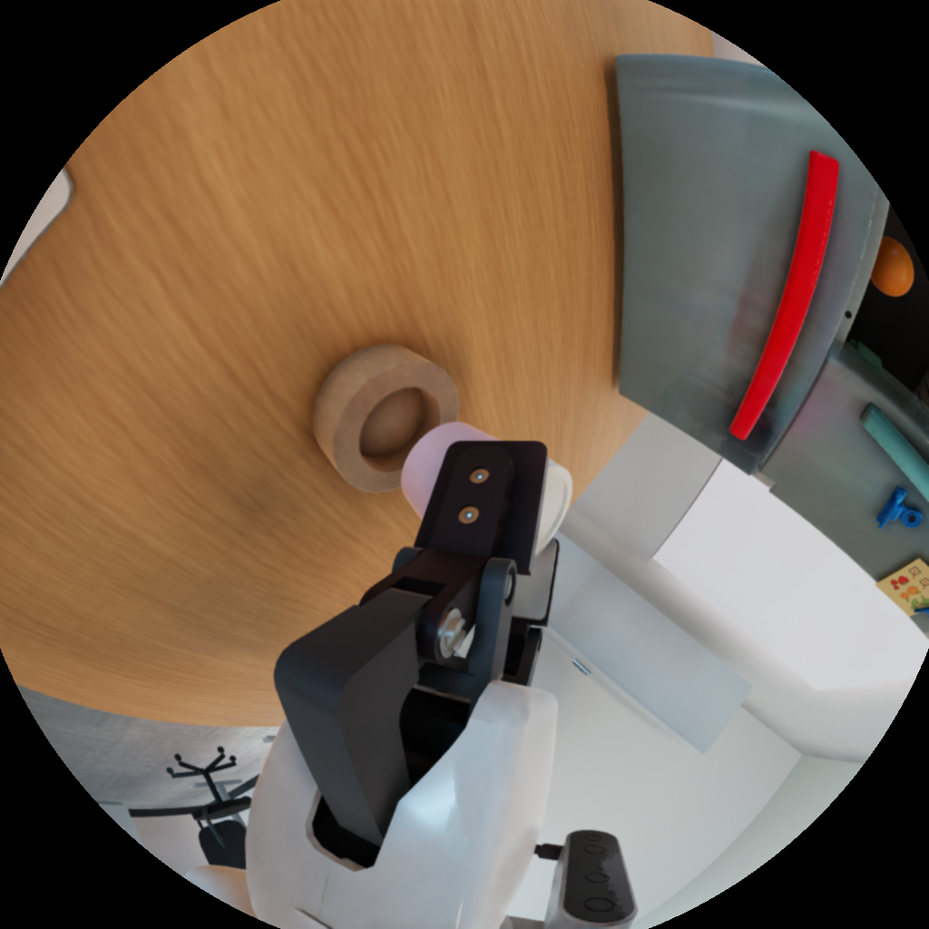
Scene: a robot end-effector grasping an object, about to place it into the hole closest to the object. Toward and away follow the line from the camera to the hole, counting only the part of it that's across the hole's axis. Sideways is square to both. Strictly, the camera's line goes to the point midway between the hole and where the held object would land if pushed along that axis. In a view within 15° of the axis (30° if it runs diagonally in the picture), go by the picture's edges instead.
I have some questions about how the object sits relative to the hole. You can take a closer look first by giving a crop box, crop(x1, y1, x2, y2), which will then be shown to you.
crop(320, 340, 500, 520)
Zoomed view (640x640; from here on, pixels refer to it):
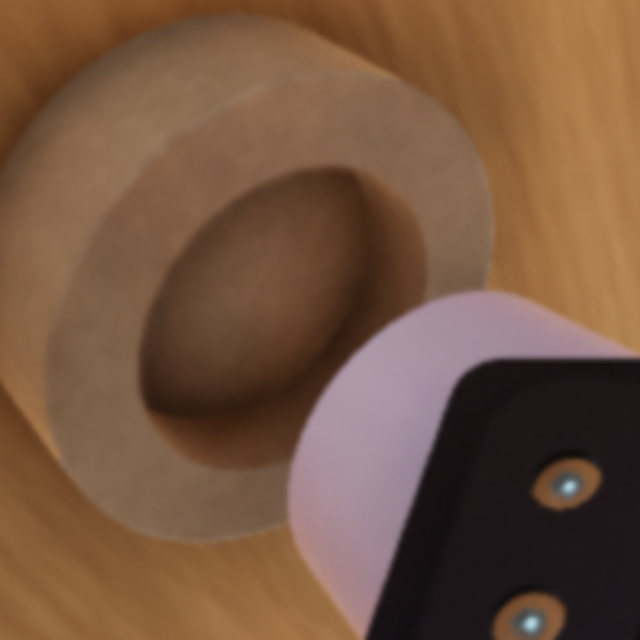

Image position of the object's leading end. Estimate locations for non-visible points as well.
(440, 451)

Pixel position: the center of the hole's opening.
(291, 325)

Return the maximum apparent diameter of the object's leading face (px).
351 px

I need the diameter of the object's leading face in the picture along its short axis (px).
234 px

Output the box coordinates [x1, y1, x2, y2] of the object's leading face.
[287, 290, 576, 597]

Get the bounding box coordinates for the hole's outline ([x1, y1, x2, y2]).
[138, 166, 427, 470]

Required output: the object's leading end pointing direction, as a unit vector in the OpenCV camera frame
[-0.61, -0.48, 0.63]

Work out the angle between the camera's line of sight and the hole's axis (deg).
45 degrees

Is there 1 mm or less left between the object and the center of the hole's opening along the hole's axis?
No

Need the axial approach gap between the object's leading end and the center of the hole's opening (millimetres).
32.4 mm

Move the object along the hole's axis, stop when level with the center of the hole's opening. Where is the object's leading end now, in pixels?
(301, 331)

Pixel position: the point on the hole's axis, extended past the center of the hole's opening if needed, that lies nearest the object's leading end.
(430, 445)

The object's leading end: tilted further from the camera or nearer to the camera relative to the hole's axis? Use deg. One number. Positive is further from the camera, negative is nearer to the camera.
+6

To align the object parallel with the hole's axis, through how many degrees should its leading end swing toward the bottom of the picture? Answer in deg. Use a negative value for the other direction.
0

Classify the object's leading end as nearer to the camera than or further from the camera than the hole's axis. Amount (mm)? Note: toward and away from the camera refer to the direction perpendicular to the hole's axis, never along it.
Further, 2.4 mm
